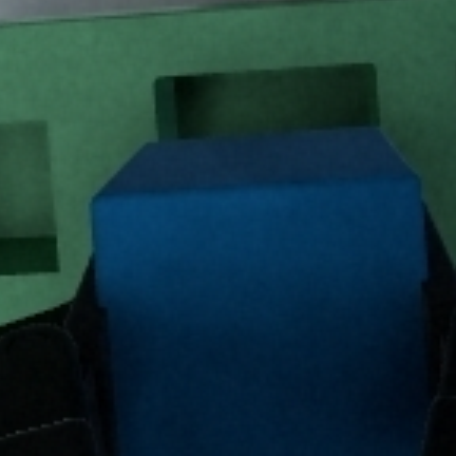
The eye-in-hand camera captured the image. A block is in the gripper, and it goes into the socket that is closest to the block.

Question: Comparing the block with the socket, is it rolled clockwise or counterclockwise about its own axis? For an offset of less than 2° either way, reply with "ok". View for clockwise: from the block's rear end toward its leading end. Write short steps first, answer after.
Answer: Across its leading end, its midline runs from [152, 262] to [389, 247]
Matched to the socket, that would run from [152, 262] to [389, 247]
So it's rolled about 0°
=> ok

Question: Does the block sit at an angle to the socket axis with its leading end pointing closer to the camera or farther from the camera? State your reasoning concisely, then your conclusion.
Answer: If it were straight, the block would be seen about 19° from end-on
It's seen about 17° from end-on
Its rear end leans 19 - 17 = 2° closer to the camera, so its leading end points farther from the camera
=> farther

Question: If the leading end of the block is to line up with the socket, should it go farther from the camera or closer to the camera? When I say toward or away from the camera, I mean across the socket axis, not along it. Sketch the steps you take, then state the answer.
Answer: Leading end at [270, 255], socket at [271, 183]
Gap along the axis ≈ 16.0 mm
Pushed straight in, it lands at [272, 231]
Its miss has a component of 47.2 px farther from the camera
Scale that way ≈ 4.42 px/mm
Offset = 47.2 / 4.42 = 10.7 mm
=> closer
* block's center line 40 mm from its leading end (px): [267, 332]
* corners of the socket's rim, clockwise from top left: [152, 77], [375, 62], [391, 291], [170, 302]
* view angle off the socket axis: 14°
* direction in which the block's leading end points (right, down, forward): [0.04, -0.02, 1.00]
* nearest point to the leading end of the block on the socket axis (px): [269, 202]
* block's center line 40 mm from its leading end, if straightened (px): [262, 339]
